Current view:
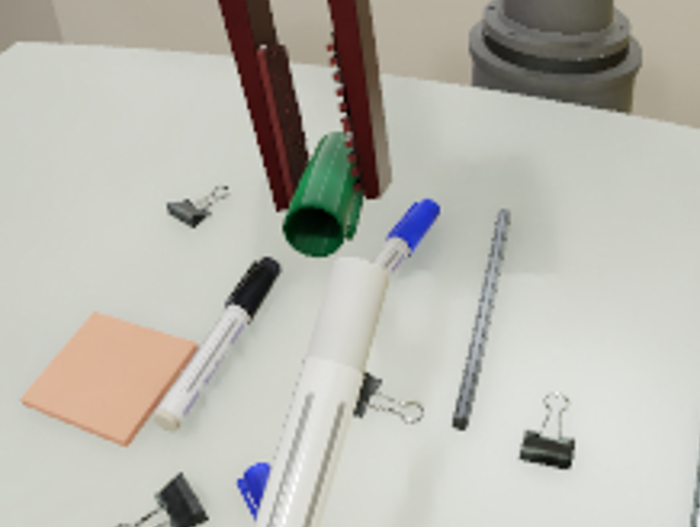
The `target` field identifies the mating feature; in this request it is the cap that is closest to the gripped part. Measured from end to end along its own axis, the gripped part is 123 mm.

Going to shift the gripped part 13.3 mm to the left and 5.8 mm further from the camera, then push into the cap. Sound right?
No. Swing the gripped part's tail end 34.1 degrees nearer to the camera, pivoting on its leading end. Then make that move, and slide it straight in.
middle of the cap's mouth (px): (313, 231)
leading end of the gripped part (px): (362, 268)
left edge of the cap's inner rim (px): (285, 224)
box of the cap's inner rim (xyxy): [285, 206, 342, 255]
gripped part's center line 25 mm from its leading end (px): (332, 372)
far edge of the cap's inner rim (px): (308, 254)
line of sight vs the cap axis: 34.9 degrees
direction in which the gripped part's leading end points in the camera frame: [0.29, -0.92, 0.28]
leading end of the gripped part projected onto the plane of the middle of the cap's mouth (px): (370, 226)
